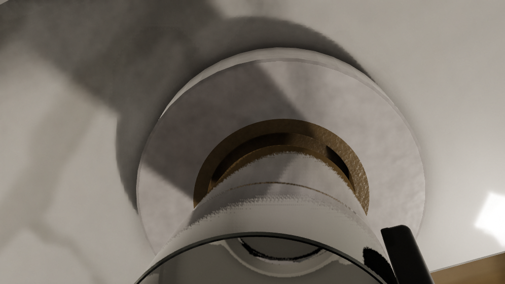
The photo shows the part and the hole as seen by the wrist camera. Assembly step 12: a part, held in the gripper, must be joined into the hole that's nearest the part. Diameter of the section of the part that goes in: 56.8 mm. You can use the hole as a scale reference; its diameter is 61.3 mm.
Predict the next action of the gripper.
Swing the part's rear end 4 degrees to the right and 5 degrees away from the viewer, pivoting on its leading end. Move the part 4.6 mm away from the viewer. Then slide it straight in.
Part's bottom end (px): (284, 208)
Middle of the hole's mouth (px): (280, 202)
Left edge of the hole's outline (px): (206, 206)
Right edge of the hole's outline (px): (356, 198)
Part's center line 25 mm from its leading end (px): (281, 237)
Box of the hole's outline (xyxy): [206, 132, 354, 266]
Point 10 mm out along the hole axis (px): (281, 213)
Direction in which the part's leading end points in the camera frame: [0.10, -0.27, 0.96]
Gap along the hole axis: 14.6 mm
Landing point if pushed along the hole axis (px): (283, 192)
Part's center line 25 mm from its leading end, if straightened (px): (286, 242)
